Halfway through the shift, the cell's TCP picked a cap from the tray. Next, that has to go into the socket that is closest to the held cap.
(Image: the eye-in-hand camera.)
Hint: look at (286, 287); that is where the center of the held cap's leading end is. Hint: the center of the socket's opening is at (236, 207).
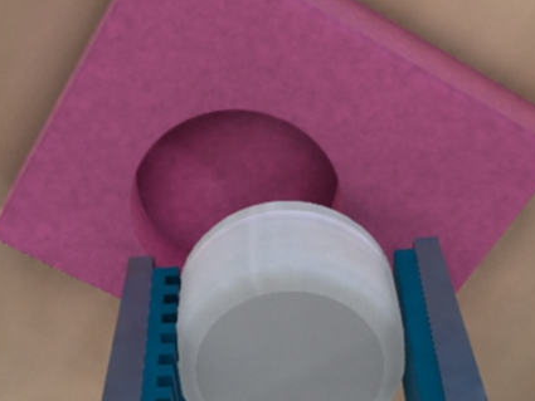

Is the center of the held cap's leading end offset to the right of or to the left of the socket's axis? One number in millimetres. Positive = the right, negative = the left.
7.8
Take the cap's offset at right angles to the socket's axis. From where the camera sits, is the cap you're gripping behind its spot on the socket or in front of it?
Behind
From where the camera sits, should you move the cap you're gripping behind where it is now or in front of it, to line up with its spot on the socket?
In front
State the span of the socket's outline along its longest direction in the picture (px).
212
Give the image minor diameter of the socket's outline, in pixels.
187
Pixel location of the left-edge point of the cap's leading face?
(183, 288)
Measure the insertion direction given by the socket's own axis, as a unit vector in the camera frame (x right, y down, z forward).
[-0.01, -0.47, 0.88]
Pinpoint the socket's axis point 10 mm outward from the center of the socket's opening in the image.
(235, 236)
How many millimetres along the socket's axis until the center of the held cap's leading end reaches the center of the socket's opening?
16.3 mm
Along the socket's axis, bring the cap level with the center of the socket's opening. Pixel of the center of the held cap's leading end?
(283, 236)
